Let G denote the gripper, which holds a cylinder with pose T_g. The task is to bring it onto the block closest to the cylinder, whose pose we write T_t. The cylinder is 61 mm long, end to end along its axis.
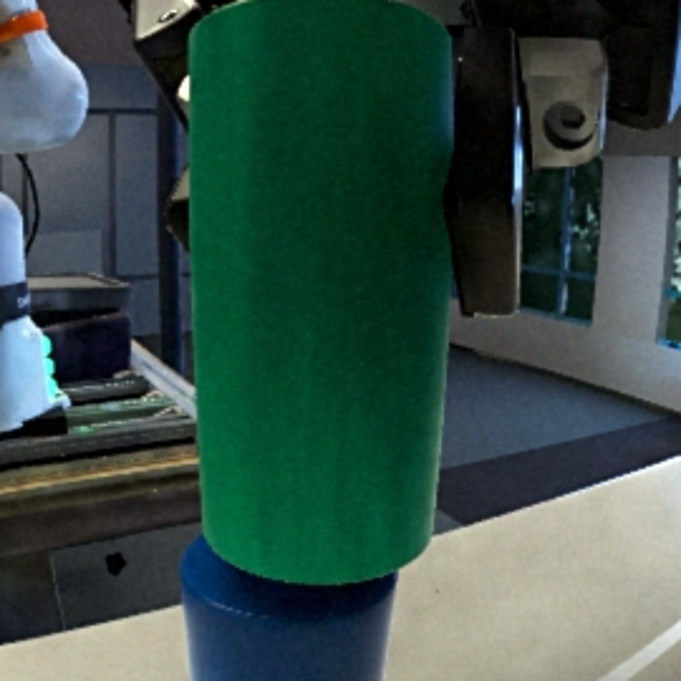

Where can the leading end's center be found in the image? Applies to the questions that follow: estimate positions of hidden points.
[317, 526]
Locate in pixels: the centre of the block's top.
[289, 557]
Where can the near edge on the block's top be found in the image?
[284, 622]
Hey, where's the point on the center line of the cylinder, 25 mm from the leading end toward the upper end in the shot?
[320, 333]
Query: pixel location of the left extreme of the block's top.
[180, 553]
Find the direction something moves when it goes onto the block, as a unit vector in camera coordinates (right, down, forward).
[-0.01, 0.93, 0.37]
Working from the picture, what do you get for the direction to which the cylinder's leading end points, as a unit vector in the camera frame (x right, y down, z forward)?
[0.01, 0.93, 0.36]
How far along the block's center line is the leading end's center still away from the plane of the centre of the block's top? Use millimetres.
5.3 mm
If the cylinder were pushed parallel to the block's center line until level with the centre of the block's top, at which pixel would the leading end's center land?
[316, 561]
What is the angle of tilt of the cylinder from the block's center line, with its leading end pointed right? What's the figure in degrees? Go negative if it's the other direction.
1
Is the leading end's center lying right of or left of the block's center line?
Right
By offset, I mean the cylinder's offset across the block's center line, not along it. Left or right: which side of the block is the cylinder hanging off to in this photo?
right
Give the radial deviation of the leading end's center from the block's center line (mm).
3.8
